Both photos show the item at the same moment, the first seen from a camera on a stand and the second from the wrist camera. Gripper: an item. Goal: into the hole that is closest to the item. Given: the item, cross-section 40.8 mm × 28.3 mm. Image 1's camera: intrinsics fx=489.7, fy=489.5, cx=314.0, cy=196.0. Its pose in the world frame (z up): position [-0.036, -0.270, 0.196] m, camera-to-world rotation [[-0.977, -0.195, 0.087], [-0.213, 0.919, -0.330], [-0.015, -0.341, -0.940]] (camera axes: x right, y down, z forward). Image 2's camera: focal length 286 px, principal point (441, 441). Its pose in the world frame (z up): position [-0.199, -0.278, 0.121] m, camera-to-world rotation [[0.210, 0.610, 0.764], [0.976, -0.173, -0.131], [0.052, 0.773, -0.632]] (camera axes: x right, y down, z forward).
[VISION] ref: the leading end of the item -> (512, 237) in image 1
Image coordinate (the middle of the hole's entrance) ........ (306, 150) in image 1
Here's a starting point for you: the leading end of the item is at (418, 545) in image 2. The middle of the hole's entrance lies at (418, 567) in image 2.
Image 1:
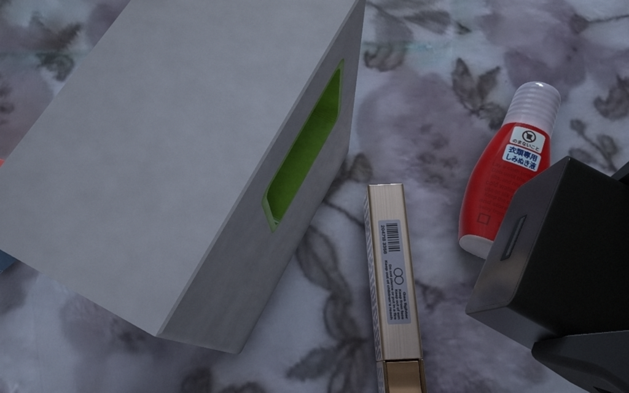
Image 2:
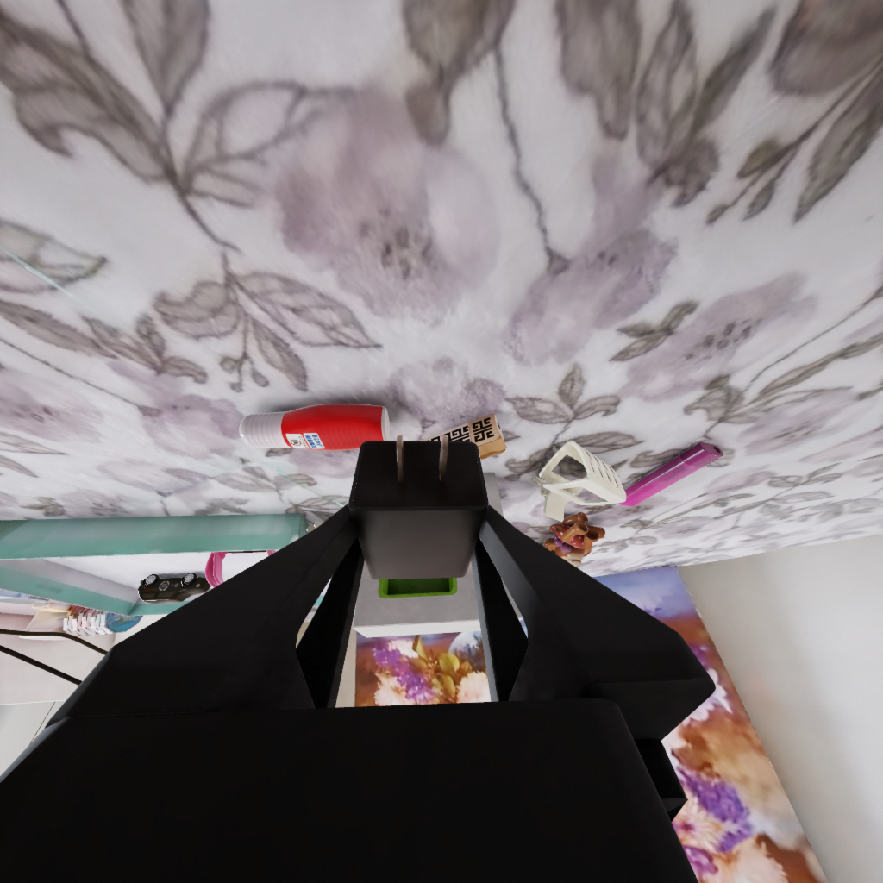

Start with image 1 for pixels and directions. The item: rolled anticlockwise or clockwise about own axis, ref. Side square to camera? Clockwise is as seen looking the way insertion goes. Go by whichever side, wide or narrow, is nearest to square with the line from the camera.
clockwise
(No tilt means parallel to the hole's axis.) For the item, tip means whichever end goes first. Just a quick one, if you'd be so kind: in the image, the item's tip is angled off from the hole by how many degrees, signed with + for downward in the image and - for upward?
-4°
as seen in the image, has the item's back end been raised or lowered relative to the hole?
it's been lowered.
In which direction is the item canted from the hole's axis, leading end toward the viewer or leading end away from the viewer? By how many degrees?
toward, 5°
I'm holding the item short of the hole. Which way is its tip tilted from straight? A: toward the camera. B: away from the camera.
A
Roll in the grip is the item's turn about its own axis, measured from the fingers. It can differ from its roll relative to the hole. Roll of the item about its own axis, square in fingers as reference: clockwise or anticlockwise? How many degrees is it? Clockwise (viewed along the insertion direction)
anticlockwise, 1°
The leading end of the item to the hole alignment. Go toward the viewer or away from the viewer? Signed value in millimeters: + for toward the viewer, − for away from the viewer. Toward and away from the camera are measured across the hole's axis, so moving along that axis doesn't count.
-7.8
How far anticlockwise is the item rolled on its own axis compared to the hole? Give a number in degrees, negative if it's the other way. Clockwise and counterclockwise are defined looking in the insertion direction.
-1
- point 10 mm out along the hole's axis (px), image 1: (338, 164)
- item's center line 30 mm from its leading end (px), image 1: (623, 296)
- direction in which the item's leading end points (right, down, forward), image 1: [-0.88, -0.48, 0.07]
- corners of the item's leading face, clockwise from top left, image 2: (375, 518), (461, 517), (467, 577), (367, 580)
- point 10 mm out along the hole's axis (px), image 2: (417, 562)
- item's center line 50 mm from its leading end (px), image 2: (420, 474)
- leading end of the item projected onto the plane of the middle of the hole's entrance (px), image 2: (420, 580)
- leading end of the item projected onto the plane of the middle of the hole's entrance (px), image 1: (303, 141)
